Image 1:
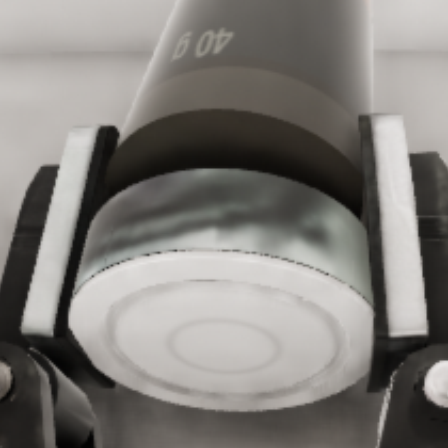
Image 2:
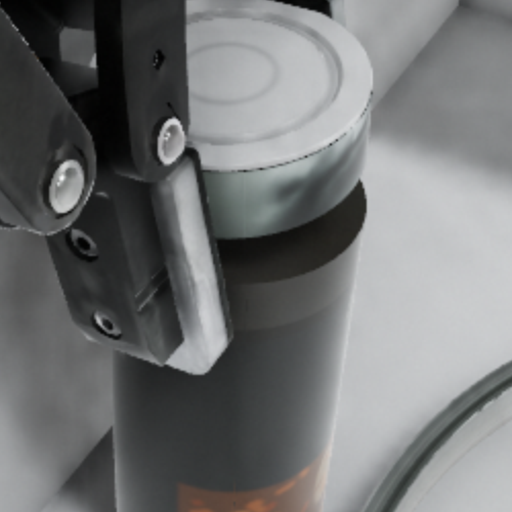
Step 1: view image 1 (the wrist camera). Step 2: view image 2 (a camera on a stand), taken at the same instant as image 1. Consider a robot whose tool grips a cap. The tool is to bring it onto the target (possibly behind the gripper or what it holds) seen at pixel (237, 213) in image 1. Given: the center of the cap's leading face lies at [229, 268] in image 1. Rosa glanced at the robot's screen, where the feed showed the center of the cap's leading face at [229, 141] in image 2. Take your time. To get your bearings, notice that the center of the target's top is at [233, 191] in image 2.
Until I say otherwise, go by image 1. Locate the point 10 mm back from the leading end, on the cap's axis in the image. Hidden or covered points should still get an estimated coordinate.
[225, 330]
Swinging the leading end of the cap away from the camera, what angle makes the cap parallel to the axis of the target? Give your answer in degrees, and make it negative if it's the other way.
0.1
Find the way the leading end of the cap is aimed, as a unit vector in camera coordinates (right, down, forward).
[0.02, -0.65, 0.76]
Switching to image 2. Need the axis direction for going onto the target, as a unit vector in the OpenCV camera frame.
[0.02, 0.83, 0.56]
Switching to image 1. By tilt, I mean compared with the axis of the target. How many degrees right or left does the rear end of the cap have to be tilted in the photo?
5.2° left.
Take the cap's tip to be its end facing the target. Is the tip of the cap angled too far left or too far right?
Too far left
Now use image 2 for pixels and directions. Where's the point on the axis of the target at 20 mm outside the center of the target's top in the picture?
[238, 82]
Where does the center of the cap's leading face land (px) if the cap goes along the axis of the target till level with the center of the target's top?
[227, 189]
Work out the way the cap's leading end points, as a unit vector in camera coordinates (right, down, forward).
[0.08, 0.79, 0.61]
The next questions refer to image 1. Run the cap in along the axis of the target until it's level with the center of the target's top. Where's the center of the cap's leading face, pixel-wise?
[239, 218]
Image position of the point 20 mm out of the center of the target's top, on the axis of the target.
[214, 329]
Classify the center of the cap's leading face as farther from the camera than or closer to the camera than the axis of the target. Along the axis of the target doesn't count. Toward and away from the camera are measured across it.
farther
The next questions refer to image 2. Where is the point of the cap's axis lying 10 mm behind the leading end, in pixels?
[227, 87]
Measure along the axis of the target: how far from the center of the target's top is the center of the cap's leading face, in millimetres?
9.3 mm
